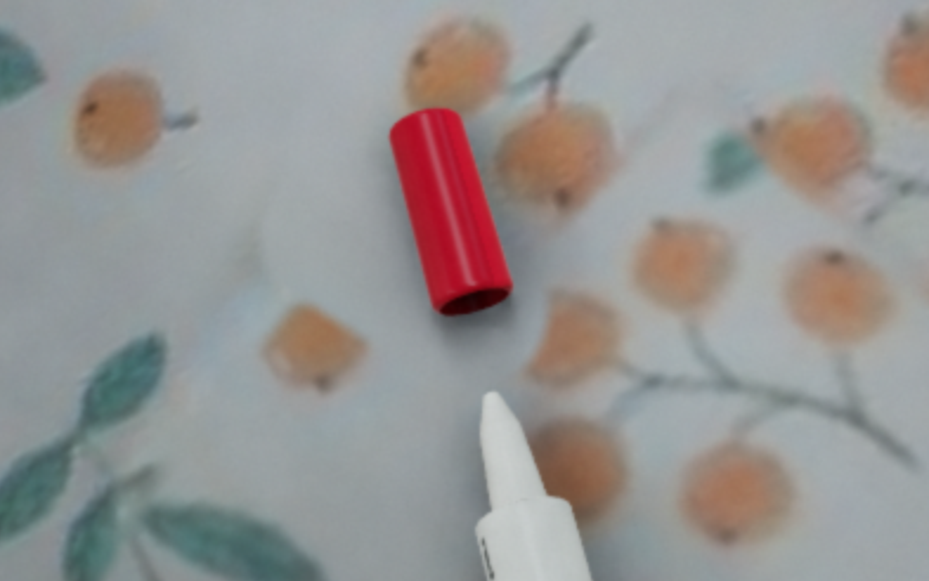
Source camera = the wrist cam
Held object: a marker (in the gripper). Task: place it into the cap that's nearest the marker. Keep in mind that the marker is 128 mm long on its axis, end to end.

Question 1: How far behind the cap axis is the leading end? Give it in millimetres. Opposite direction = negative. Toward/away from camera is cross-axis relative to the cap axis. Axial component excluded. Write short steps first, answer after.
Leading end at x=491, y=394, cap at x=474, y=302
Gap along the axis ≈ 17.9 mm
Pushed straight in, it lands at x=466, y=308
Its miss has a component of 3.6 px away from the viewer
Scale that way ≈ 1.41 px/mm
Offset = 3.6 / 1.41 = 2.6 mm
=> +2.6
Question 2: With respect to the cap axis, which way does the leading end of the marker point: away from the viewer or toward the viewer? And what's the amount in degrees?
16° away
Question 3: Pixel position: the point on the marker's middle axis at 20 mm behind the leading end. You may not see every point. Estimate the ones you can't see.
x=515, y=488
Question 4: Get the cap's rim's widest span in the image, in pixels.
71
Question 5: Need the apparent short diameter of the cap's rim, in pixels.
20
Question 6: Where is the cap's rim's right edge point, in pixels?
x=508, y=292
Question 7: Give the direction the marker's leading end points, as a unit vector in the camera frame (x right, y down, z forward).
[-0.24, -0.87, 0.44]
